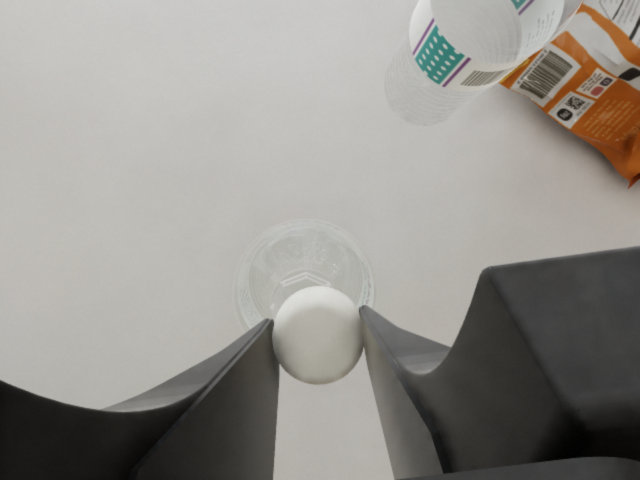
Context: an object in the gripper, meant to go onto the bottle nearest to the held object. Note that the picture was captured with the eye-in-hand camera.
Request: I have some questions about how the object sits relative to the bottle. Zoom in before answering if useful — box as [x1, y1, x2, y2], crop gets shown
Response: [200, 250, 410, 460]
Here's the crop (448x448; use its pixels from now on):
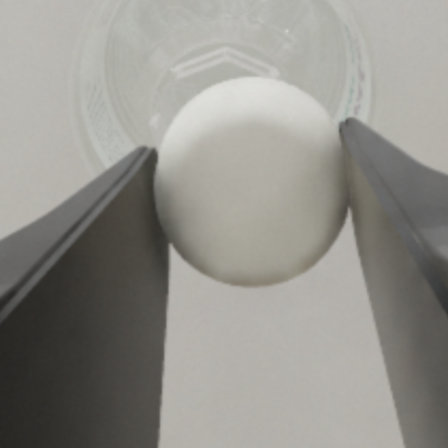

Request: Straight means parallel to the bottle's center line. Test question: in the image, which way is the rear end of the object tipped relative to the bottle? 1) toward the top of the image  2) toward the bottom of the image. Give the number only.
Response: 2

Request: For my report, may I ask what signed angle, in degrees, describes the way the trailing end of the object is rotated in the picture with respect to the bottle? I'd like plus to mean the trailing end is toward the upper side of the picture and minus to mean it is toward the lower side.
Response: -5°

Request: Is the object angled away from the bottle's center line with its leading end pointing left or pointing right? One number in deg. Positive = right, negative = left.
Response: 2

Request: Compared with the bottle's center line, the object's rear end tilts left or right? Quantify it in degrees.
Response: 2 degrees left

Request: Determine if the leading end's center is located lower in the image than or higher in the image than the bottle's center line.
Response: Lower

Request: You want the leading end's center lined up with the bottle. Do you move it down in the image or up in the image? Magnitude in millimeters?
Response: 6 mm up

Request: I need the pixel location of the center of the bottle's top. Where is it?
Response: [225, 126]

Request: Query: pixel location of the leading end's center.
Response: [253, 169]

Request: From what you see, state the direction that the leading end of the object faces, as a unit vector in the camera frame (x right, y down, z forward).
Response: [0.02, -0.10, 0.99]

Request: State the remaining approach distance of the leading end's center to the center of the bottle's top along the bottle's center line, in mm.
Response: Hard to tell when looking along the axis: probably 0 to 15 mm. A look from the side would settle it.

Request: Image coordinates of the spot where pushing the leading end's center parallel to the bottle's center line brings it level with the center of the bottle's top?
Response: [252, 164]
